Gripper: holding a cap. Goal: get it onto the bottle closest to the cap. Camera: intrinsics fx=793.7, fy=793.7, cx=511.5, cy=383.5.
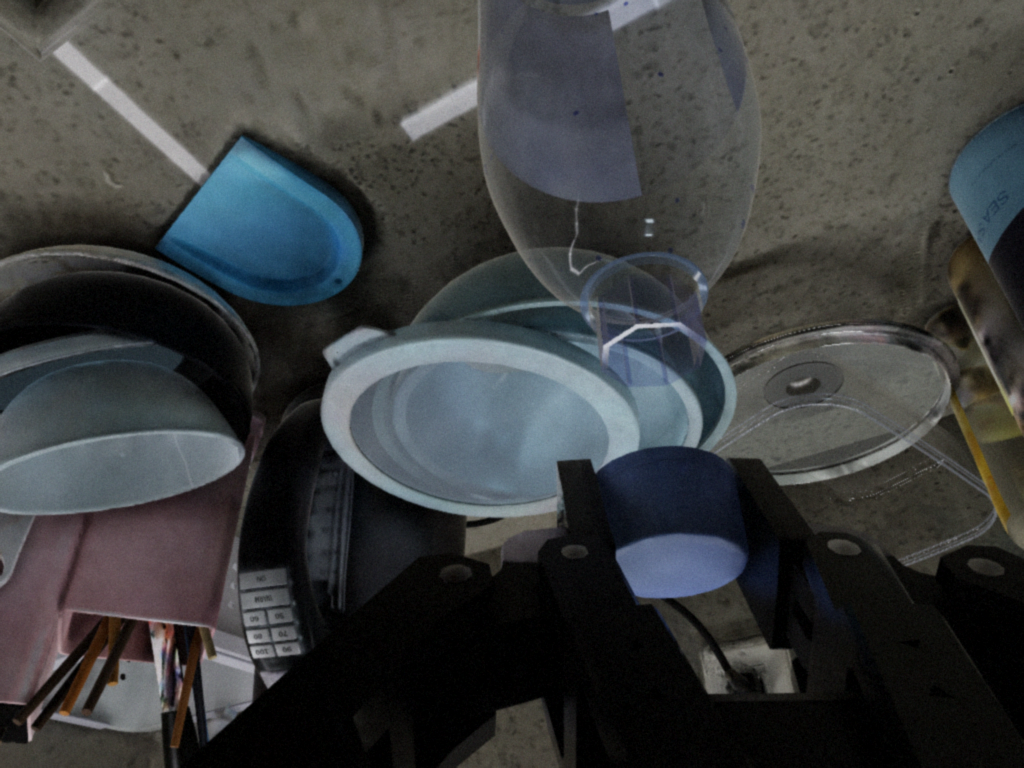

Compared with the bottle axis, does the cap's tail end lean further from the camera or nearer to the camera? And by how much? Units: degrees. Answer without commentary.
3° nearer
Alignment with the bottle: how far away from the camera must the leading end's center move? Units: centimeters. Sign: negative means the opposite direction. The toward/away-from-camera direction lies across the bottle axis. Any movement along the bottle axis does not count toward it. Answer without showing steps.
-0.36
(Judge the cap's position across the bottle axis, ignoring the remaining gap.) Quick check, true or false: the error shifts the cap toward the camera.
False
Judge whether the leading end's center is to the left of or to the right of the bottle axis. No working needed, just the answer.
left
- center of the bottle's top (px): [652, 356]
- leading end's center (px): [661, 486]
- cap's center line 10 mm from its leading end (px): [667, 529]
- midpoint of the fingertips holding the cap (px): [655, 501]
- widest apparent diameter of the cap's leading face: 146 px
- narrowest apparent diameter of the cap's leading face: 76 px
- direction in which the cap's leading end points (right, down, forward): [0.00, -0.78, 0.63]
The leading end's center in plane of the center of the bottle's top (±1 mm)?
no
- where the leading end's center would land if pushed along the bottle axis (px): [642, 367]
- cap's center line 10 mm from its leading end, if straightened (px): [667, 530]
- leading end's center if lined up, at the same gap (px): [672, 476]
